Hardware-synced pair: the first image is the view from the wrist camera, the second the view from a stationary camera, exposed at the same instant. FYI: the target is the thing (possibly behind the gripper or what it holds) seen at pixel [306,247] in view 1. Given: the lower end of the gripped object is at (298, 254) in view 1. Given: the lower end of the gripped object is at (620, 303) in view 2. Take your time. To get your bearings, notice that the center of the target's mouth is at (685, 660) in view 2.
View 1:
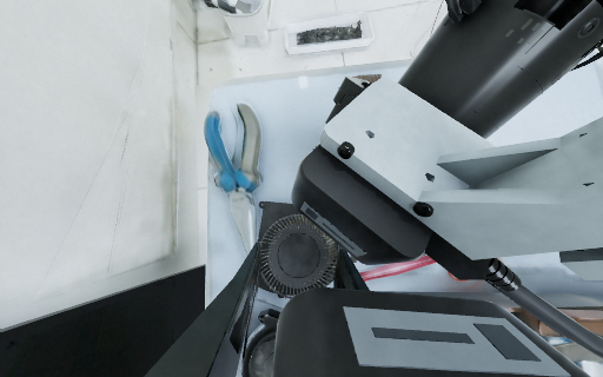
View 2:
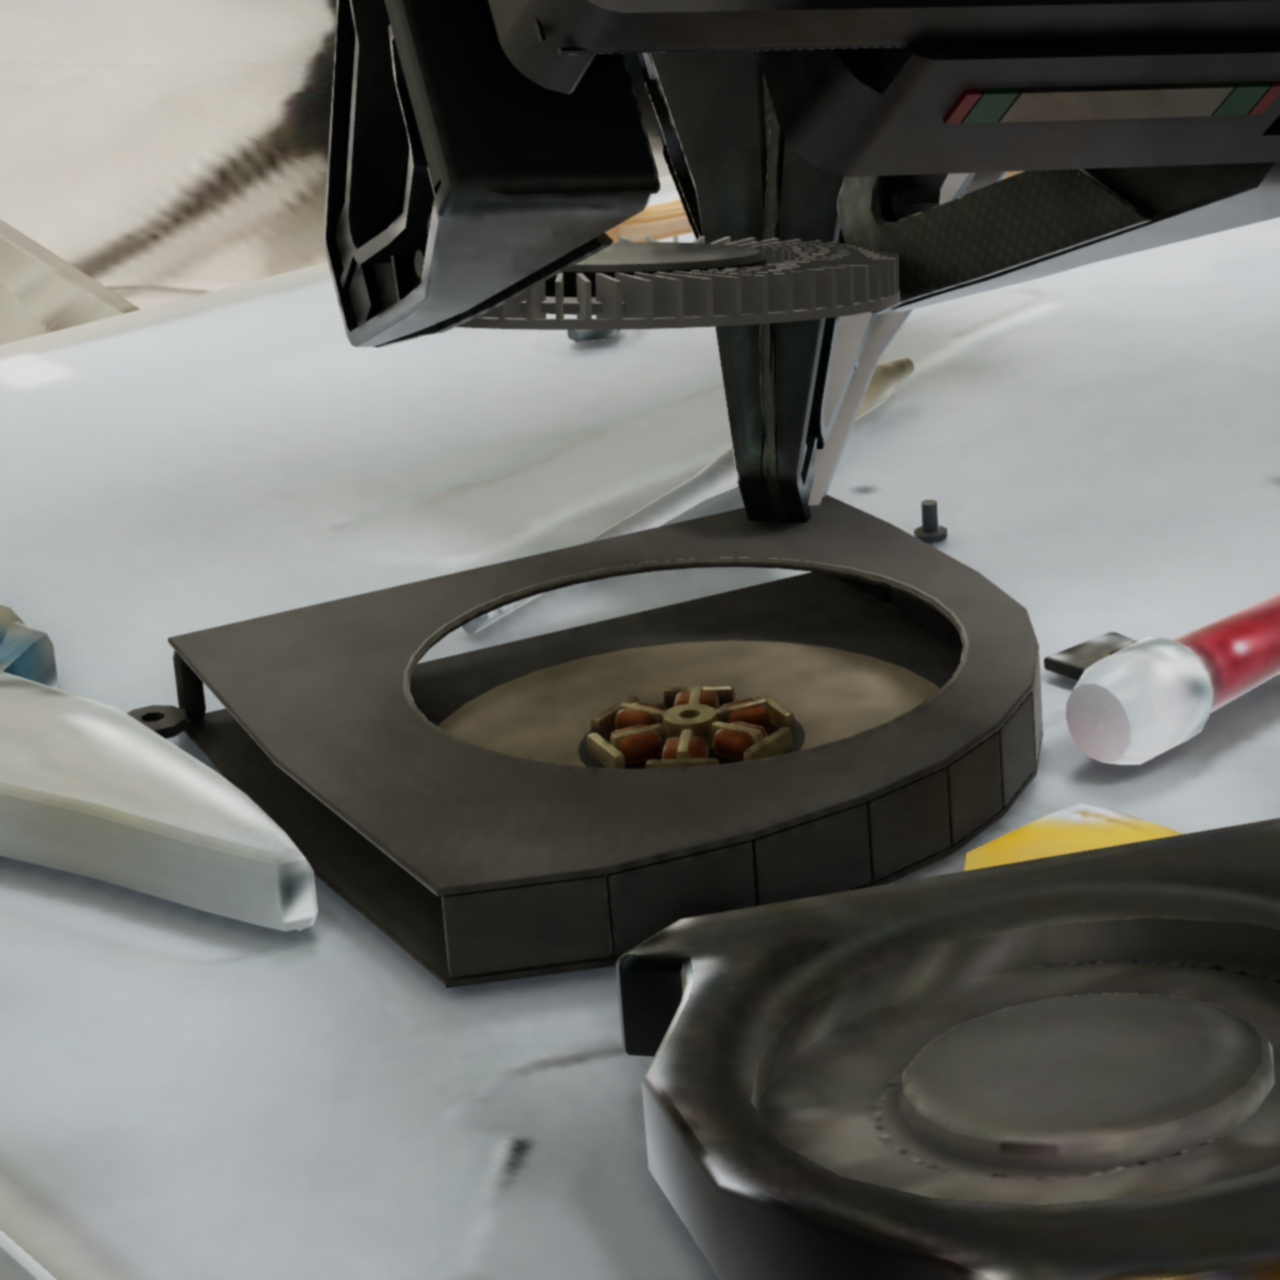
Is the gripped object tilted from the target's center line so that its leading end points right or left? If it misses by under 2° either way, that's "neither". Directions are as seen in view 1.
left
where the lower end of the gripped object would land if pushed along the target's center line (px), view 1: (303, 244)
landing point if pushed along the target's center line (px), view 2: (648, 659)
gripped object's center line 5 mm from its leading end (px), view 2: (620, 255)
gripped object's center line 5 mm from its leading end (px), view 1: (298, 254)
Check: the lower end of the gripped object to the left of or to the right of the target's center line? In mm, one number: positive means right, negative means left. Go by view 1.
-3.0
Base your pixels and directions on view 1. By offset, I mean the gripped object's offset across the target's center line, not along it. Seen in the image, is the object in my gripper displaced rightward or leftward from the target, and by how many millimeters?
Leftward, 3.0 mm
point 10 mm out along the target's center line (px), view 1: (305, 249)
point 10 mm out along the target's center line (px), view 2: (679, 574)
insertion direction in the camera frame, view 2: [0.07, 0.93, 0.37]
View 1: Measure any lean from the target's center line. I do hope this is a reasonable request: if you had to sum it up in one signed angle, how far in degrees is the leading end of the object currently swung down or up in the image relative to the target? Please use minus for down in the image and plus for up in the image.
-9°
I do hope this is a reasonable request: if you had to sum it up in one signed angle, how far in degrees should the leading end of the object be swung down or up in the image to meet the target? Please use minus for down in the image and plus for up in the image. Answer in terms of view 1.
+9°
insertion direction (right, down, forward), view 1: [0.09, 0.11, 0.99]
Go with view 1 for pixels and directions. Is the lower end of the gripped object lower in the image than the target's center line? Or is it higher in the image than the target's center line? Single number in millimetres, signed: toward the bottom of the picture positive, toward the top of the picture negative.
-2.9
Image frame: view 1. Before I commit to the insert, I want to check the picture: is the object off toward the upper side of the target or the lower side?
It's off toward the upper side in the picture.
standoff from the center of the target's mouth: 40.9 mm
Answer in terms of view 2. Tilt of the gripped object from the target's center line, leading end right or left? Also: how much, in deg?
left, 4°
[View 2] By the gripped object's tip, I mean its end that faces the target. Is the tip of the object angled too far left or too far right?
Too far left
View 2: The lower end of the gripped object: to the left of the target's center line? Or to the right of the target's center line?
left
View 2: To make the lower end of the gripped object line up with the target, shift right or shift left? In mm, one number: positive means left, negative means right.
-4.0
